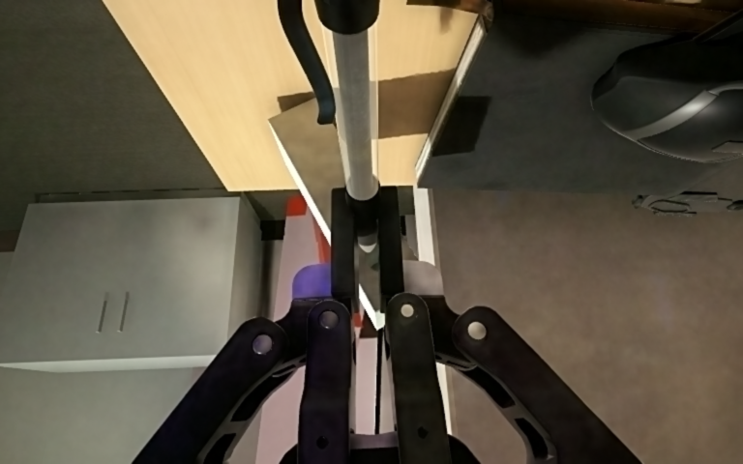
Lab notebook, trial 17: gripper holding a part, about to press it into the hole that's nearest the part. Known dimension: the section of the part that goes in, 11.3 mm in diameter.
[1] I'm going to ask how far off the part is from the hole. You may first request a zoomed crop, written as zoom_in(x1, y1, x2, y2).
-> zoom_in(310, 200, 420, 310)
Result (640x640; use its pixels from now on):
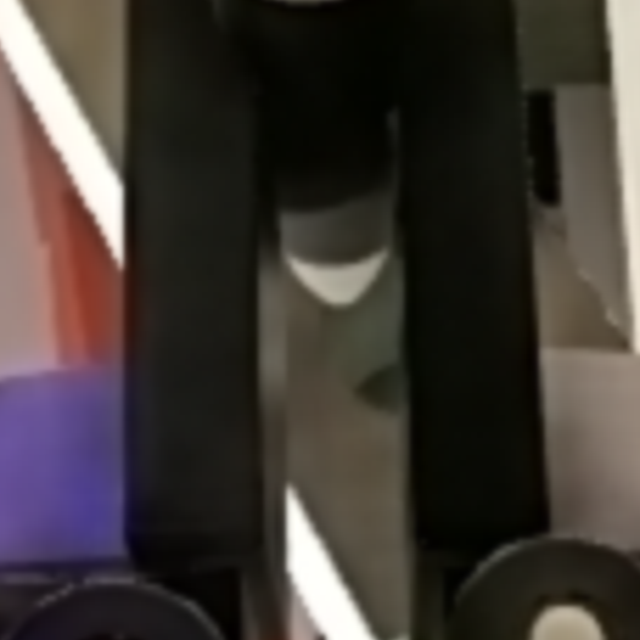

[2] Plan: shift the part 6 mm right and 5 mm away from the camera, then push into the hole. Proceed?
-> Yes. It's already straight, so go ahead.
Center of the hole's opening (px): (418, 324)
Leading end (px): (339, 281)
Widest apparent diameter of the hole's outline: 196 px
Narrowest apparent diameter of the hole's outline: 185 px
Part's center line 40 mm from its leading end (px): (317, 45)
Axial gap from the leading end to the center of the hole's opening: 25 mm
